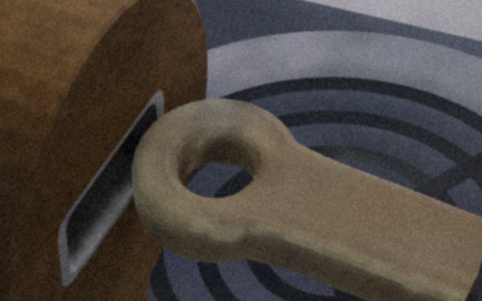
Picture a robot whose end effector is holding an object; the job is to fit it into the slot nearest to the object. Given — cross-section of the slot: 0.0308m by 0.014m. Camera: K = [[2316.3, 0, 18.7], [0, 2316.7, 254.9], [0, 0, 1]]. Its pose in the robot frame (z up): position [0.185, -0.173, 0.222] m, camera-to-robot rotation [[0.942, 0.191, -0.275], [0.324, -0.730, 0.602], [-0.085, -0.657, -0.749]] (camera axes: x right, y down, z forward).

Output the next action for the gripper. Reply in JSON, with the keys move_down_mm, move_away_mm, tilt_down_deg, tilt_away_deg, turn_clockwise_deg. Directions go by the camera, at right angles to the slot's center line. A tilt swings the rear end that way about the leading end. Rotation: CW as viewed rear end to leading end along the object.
{"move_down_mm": 7.4, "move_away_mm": -4.7, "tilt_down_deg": -3, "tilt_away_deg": -3, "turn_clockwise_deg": 7}
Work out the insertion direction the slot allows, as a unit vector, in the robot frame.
[-0.98, 0.19, 0.00]
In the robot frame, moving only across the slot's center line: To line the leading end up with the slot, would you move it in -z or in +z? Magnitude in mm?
-z, 1.0 mm
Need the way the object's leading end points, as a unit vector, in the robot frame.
[-0.98, 0.20, 0.06]
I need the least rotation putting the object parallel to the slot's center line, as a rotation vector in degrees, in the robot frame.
[-1, -4, 0]
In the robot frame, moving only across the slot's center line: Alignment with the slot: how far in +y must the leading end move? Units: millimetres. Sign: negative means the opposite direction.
-8.6
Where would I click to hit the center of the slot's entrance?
(113, 187)
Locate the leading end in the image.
(142, 150)
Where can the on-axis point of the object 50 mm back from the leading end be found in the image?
(421, 263)
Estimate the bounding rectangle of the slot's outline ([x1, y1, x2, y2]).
[66, 105, 158, 269]
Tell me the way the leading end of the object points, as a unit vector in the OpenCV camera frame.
[-0.86, -0.37, 0.34]
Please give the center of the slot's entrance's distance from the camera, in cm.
38.0 cm
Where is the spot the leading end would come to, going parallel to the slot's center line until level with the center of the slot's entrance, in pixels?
(138, 148)
